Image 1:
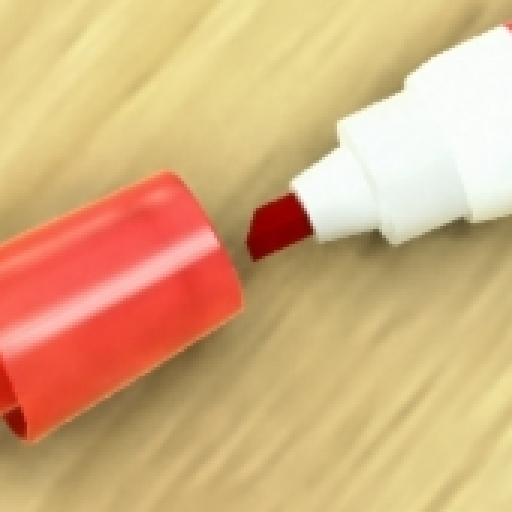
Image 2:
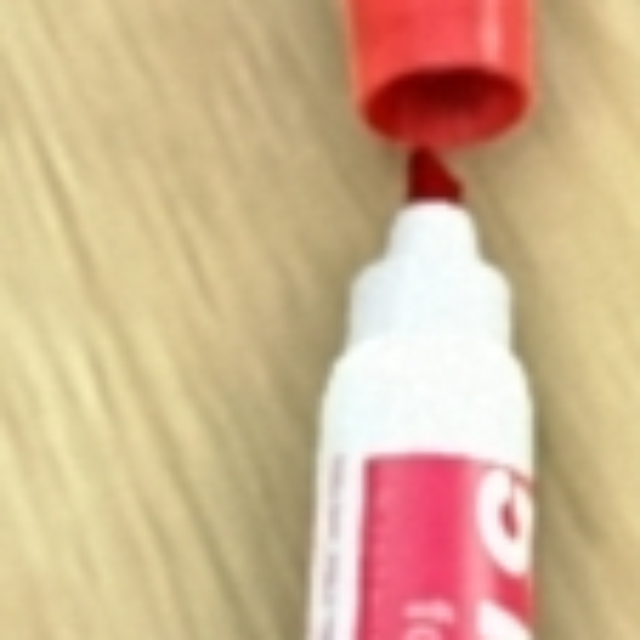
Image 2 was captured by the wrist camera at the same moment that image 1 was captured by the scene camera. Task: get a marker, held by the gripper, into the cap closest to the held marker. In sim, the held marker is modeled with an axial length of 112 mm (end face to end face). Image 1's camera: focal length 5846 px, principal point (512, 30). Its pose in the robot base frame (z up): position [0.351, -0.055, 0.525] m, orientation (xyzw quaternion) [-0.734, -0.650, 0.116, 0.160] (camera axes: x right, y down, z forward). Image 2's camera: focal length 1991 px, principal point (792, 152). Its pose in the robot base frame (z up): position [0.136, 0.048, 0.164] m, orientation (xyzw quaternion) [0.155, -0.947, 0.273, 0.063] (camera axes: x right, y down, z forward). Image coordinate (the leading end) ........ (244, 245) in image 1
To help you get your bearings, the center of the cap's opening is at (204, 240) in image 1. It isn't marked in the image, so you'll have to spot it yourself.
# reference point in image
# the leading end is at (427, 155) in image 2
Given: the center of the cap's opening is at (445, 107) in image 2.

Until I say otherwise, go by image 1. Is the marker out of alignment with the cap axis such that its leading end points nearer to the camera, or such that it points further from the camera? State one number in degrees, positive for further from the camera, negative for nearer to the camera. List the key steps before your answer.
Leading end at (244, 245)
20 mm back along its center line: (436, 157)
If it were straight, that would be at (428, 145)
The difference has a component of 2.3 px nearer to the camera
At about 2.18 px/mm, that's 2.3 / 2.18 = 1.1 mm
Its rear end leans asin(1.1 / 20) = 3° that way, so its leading end points further from the camera
Answer: 3

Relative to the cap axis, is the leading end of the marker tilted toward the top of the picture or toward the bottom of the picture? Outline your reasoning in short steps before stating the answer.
Leading end at (244, 245)
20 mm back along its center line: (436, 157)
If it were straight, that would be at (428, 145)
The difference has a component of 14.9 px toward the bottom of the picture
At about 10.62 px/mm, that's 14.9 / 10.62 = 1.4 mm
Its rear end leans asin(1.4 / 20) = 4° that way, so its leading end points toward the top of the picture
Answer: Up

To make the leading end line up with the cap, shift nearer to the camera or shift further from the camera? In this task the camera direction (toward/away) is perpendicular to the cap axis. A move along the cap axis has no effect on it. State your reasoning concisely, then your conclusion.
Image 1: leading end at (244, 245), cap at (204, 240)
Image 2: leading end at (427, 155), cap at (445, 107)
Let g be the gap along the axis, d the offset away from image 1's camera, and s the offset downward in image 1
s ≈ 2.3 mm
In image 1 it looks 3.0 mm out along the axis: 0.99 g - 0.16 d = 3.0
In image 2 it looks 4.0 mm out along the axis: 0.86 g + 0.5 d + 0.12 s = 4.0
Solving: g = 3.3 mm, d = 1.7 mm
Answer: Nearer
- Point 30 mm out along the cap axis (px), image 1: (480, 88)
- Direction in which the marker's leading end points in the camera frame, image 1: [-0.90, 0.41, -0.17]
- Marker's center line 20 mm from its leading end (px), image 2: (420, 365)
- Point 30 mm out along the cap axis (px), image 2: (468, 431)
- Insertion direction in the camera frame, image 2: [-0.14, -0.87, 0.48]
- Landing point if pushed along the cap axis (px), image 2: (425, 121)
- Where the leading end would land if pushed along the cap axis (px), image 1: (213, 262)

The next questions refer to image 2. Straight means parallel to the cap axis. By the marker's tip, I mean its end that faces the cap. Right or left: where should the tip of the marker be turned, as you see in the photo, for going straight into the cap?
left

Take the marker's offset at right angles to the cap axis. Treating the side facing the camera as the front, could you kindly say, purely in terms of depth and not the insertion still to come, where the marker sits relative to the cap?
Behind it

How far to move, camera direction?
2.2 mm toward the camera.
